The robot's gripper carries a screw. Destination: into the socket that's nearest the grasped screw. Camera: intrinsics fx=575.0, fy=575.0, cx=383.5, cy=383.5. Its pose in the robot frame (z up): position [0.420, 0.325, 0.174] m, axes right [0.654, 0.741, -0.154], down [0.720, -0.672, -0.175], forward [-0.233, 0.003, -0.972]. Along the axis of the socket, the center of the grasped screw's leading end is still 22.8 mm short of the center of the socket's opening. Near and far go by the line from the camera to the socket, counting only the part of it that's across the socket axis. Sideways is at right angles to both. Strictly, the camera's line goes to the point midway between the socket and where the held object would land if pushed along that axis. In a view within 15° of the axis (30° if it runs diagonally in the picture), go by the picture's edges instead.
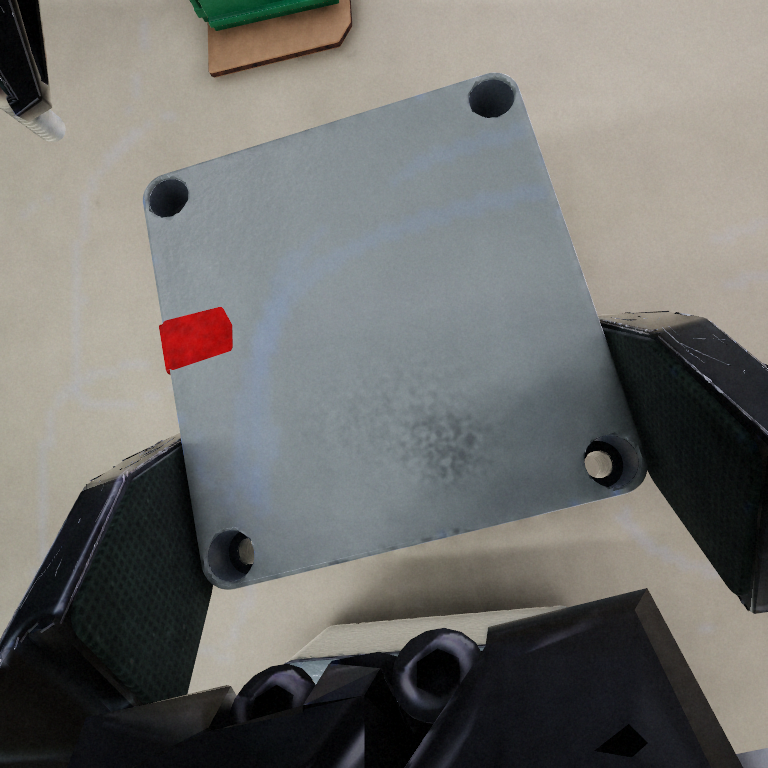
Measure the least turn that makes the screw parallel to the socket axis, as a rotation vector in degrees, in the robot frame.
[0, -12, 0]
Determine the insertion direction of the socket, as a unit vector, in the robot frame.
[0.00, 0.00, -1.00]
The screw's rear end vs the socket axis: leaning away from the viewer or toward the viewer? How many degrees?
Toward, 12°
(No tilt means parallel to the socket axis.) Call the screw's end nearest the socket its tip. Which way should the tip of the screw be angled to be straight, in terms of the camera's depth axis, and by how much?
Toward the camera, 12°
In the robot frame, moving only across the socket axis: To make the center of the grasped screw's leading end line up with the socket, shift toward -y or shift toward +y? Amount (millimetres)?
+y, 4.8 mm
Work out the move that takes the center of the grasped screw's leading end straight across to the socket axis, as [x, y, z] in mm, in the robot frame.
[3.2, 4.8, 0.0]
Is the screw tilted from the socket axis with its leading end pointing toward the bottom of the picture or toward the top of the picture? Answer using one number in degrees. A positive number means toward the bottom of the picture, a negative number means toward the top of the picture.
-1
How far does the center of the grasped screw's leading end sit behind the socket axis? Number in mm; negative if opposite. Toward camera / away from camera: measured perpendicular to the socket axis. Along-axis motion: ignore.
+3.7
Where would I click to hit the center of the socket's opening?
[167, 196]
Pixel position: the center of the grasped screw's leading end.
[54, 131]
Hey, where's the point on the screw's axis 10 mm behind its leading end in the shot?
[11, 97]
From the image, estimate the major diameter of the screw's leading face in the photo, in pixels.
28 px
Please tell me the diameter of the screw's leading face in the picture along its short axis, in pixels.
27 px
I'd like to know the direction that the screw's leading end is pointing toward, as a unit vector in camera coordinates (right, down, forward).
[0.02, 0.02, 1.00]
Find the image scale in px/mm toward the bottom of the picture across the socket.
5.2
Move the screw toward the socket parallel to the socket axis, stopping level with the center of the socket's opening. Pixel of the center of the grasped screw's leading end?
[139, 202]
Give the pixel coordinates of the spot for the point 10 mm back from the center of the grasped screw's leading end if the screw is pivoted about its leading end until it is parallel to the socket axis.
[2, 87]
